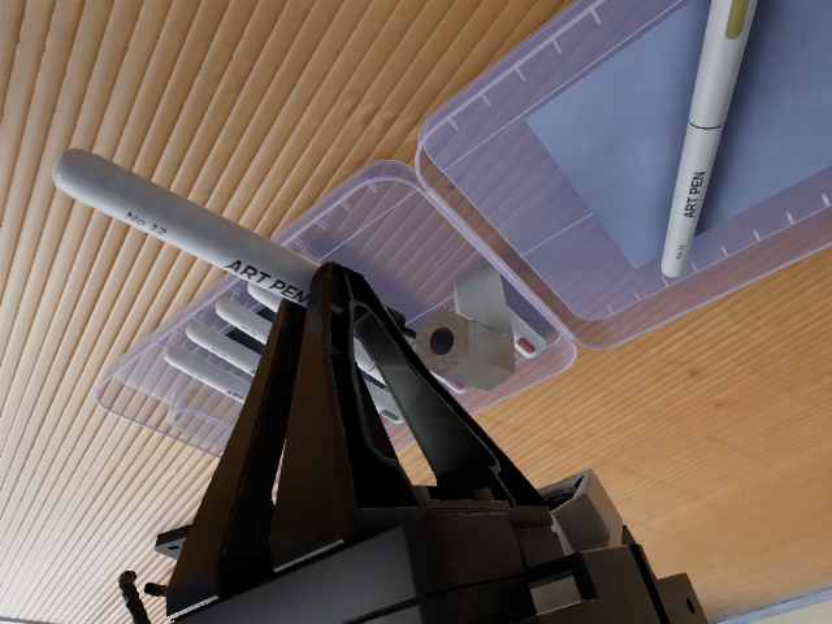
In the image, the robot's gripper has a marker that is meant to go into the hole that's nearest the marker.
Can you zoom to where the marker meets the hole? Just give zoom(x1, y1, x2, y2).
zoom(390, 280, 530, 420)
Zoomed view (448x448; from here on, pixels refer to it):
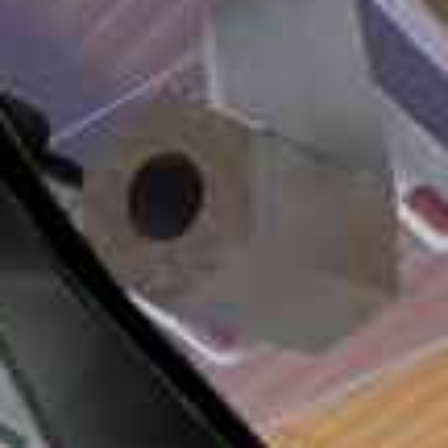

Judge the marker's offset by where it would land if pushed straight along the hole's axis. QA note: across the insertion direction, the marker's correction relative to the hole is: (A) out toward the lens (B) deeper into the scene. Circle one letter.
B

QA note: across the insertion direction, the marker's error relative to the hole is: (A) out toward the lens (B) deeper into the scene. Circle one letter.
A

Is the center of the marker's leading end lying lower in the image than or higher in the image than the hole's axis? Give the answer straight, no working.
Lower

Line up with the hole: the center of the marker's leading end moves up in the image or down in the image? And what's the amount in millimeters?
Up, 1 mm

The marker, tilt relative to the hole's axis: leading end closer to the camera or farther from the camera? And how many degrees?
Closer, 9°
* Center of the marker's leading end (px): (81, 180)
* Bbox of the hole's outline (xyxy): [127, 152, 203, 242]
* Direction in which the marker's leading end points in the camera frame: [0.67, 0.34, 0.66]
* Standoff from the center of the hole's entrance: 31 mm
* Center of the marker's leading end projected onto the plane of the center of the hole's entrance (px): (244, 238)
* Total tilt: 10°
